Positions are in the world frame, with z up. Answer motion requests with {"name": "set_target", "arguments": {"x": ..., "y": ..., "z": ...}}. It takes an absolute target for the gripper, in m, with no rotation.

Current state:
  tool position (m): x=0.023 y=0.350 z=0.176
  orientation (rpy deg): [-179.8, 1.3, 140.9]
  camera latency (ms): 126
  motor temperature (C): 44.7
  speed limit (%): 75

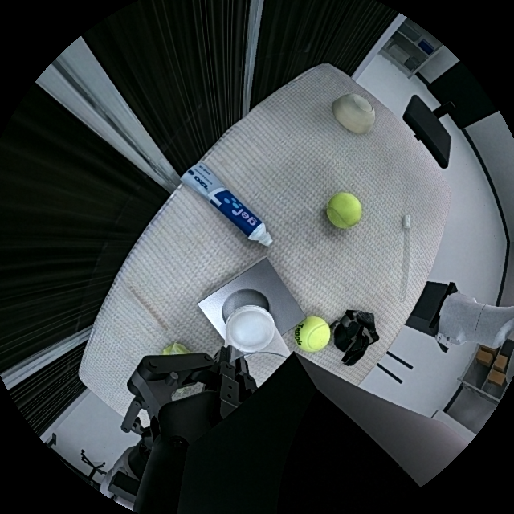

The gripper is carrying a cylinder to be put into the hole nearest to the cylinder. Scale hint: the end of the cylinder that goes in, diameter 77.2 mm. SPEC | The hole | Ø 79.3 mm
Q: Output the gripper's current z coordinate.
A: 0.176
